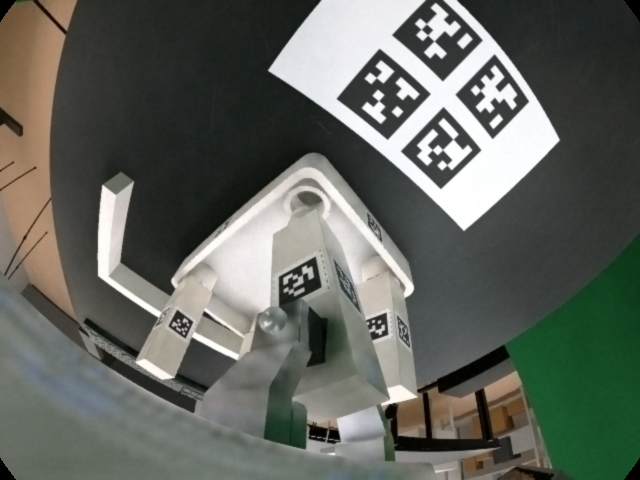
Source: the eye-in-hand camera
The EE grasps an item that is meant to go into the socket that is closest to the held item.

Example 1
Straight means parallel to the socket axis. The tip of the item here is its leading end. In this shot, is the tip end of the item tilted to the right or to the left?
It's tilted to the left.

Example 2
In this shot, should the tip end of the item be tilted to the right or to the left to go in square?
It should be tilted to the right.

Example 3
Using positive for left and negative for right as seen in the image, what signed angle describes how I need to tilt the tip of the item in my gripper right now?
-11°

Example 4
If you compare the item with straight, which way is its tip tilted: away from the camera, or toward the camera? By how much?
Away from the camera, 7 degrees

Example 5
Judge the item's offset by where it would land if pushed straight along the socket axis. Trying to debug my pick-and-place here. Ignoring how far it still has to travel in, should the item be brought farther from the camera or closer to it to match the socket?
Closer

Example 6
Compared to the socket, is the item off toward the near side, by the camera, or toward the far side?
Toward the far side, 3.5 mm.

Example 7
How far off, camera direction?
3.5 mm too far from the camera.
